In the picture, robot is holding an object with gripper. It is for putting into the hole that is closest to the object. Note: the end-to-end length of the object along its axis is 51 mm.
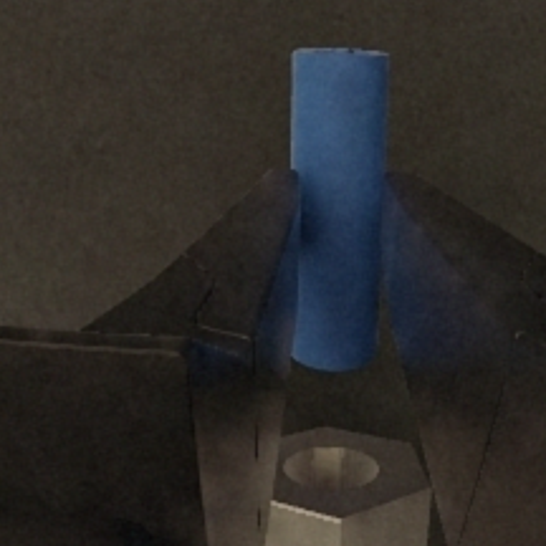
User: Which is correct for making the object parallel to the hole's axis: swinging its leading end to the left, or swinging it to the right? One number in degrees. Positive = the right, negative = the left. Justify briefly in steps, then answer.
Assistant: Leading end at (333, 355)
50 mm back along its center line: (341, 54)
If it were straight, that would be at (339, 54)
The difference has a component of 2.4 px to the right
At about 6.41 px/mm, that's 2.4 / 6.41 = 0.4 mm
Its rear end leans asin(0.4 / 50) = 0° that way
Final answer: 0

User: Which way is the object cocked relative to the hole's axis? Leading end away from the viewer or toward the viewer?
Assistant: Away

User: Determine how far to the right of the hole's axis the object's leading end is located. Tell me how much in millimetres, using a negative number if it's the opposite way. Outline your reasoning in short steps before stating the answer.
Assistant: Leading end at (333, 355), hole at (331, 467)
Gap along the axis ≈ 21.0 mm
Pushed straight in, it lands at (330, 465)
Its miss has a component of 1.0 px to the left
Scale that way ≈ 5.75 px/mm
Offset = 1.0 / 5.75 = 0.2 mm
Final answer: -0.2

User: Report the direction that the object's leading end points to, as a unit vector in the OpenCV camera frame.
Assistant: [-0.02, 0.99, 0.15]

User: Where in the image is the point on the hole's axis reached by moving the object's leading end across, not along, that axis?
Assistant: (334, 357)

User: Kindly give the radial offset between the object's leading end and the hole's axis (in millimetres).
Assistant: 0.7
